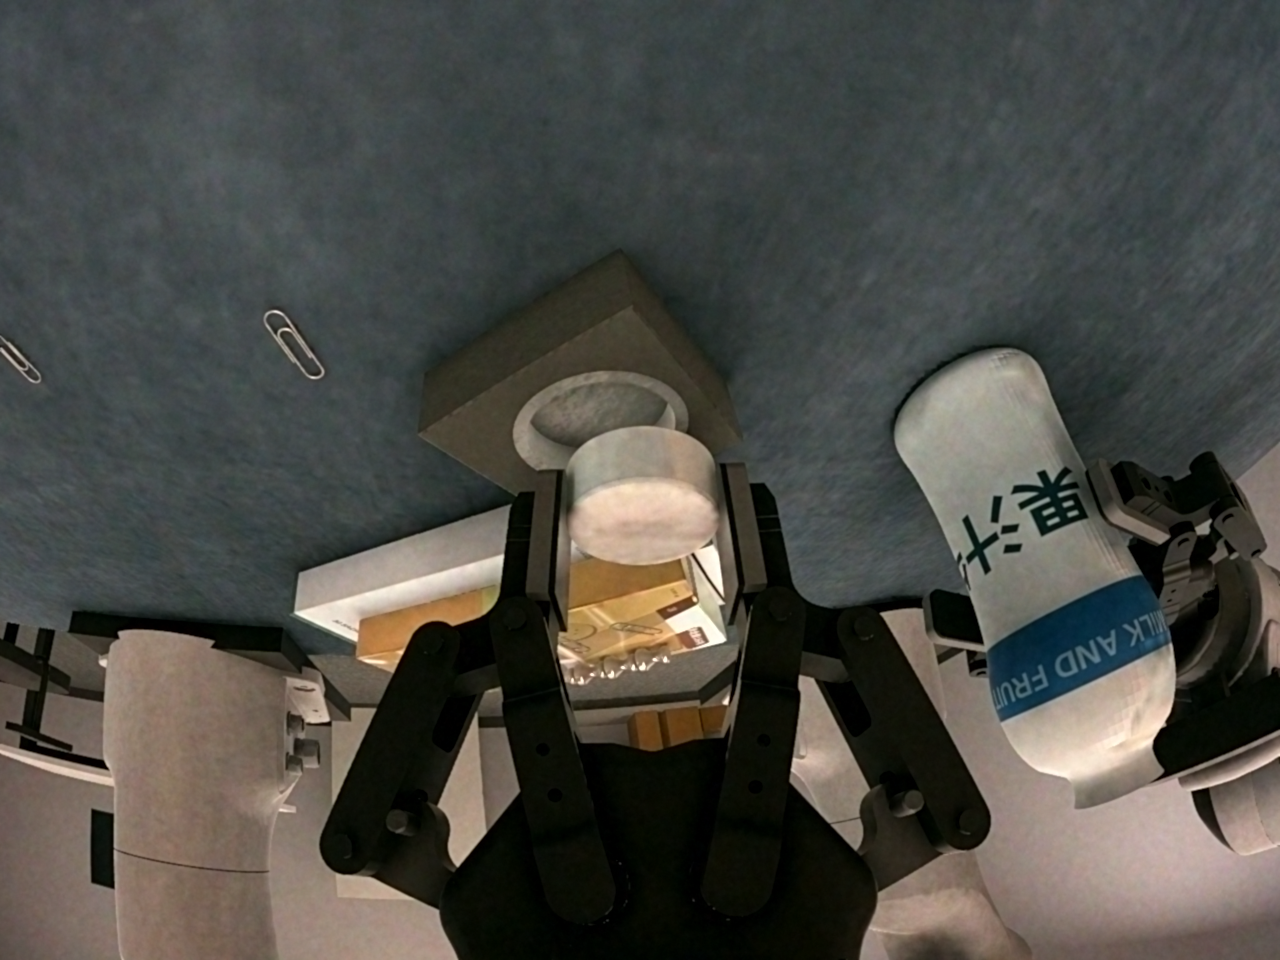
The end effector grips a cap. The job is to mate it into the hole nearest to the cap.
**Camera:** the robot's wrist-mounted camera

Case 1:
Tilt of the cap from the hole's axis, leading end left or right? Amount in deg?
right, 6°

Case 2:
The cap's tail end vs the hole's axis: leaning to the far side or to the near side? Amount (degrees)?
near side, 4°

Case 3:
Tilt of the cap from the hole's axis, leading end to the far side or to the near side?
far side

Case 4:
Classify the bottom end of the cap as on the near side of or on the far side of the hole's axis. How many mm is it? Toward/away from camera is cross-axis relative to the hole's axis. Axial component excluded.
far side, 5 mm

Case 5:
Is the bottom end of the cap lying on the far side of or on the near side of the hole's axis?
far side
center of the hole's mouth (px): (601, 432)
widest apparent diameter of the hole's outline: 149 px
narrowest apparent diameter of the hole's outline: 93 px
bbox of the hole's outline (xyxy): [527, 381, 675, 475]
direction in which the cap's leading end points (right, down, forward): [-0.04, -0.79, 0.61]
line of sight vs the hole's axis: 52°
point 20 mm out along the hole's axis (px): (609, 493)
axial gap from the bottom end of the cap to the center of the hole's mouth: 13 mm
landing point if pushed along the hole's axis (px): (634, 438)
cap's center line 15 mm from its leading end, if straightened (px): (649, 523)
